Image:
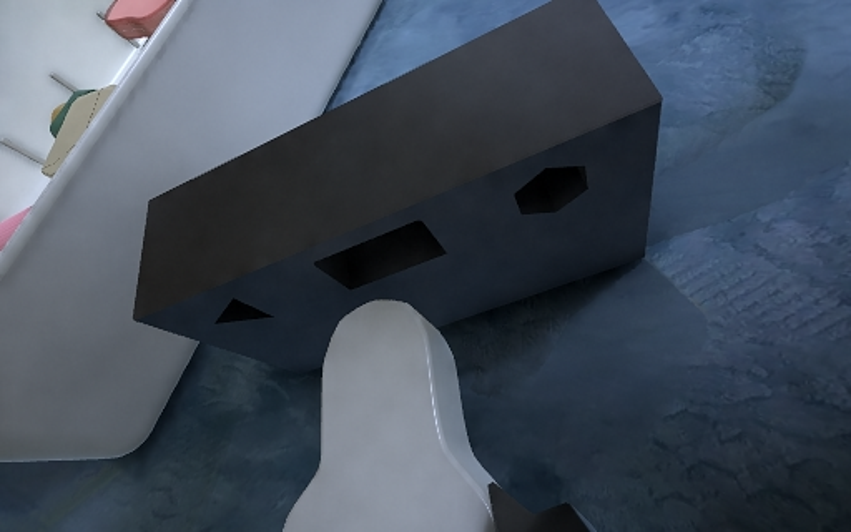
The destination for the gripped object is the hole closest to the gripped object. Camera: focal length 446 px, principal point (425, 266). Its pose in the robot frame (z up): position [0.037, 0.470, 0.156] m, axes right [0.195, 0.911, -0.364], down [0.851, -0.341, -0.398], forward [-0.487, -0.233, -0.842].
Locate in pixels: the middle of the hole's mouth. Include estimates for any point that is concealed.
(381, 258)
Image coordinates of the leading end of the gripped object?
(387, 311)
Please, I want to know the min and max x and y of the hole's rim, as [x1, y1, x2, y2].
[311, 218, 447, 290]
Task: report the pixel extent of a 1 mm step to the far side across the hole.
1.9
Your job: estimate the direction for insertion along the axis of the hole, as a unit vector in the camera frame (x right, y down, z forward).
[-0.19, -0.85, 0.49]
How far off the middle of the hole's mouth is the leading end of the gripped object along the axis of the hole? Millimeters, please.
12.2 mm
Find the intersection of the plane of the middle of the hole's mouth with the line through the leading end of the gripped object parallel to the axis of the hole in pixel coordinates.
(380, 273)
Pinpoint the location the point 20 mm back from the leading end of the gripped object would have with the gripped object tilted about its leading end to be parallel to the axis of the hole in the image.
(399, 384)
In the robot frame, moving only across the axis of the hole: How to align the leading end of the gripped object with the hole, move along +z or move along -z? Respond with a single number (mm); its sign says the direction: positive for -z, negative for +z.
-6.9
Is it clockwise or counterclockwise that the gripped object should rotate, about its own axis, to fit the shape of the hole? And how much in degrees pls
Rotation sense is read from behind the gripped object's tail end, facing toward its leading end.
1 degree clockwise
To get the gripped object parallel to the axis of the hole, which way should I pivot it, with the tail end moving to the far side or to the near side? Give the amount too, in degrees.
1 degree to the far side
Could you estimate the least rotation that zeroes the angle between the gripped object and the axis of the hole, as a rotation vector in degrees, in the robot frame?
[0, 3, 6]
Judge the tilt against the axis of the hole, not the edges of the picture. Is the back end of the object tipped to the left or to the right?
left
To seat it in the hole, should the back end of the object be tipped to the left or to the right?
right
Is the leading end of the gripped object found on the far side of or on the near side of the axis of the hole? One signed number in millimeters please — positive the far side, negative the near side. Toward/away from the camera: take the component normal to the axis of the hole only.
+7.9
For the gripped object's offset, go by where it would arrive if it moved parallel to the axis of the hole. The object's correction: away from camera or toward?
Toward the camera.
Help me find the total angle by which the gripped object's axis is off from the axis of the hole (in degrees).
6
